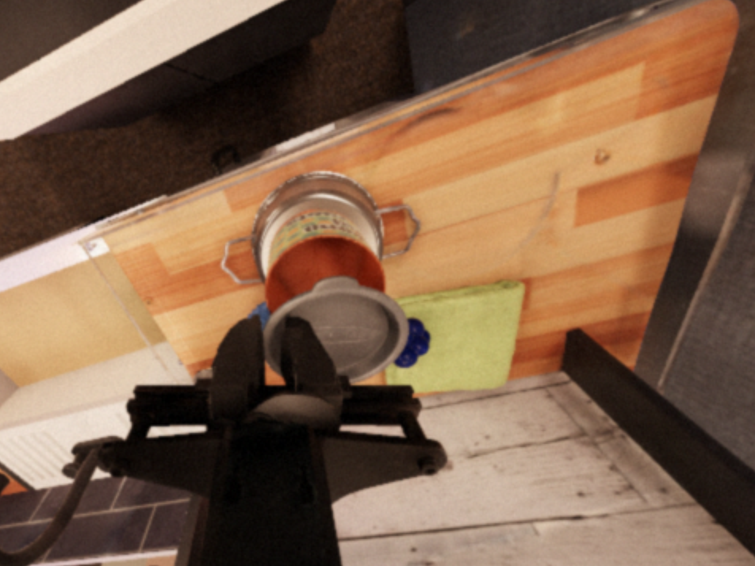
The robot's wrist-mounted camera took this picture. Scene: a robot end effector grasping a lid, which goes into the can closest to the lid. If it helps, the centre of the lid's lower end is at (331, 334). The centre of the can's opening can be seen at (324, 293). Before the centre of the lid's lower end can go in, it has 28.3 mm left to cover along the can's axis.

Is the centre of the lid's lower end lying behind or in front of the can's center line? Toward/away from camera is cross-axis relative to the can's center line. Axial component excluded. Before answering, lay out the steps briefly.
Leading end at (331, 334), can at (324, 293)
Gap along the axis ≈ 28.3 mm
Pushed straight in, it lands at (325, 304)
Its miss has a component of 11.4 px away from the viewer
Scale that way ≈ 1.64 px/mm
Offset = 11.4 / 1.64 = 7.0 mm
=> behind
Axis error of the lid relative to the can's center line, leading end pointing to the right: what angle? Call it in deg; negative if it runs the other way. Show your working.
Leading end at (331, 334)
10 mm back along its center line: (334, 350)
If it were straight, that would be at (333, 347)
The difference has a component of 0.4 px to the right
At about 2.3 px/mm, that's 0.4 / 2.3 = 0.2 mm
Its back end leans asin(0.2 / 10) = 1° that way, so its leading end points to the left
=> -1
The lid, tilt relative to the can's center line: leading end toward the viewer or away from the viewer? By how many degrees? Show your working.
If it were straight, the lid would be seen about 35° from end-on
It's seen about 46° from end-on
Its back end leans 46 - 35 = 11° away from the viewer, so its leading end points toward the viewer
=> 11 degrees toward
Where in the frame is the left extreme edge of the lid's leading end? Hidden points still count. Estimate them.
(275, 344)
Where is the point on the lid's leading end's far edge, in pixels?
(337, 369)
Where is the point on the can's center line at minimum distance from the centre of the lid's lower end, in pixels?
(329, 322)
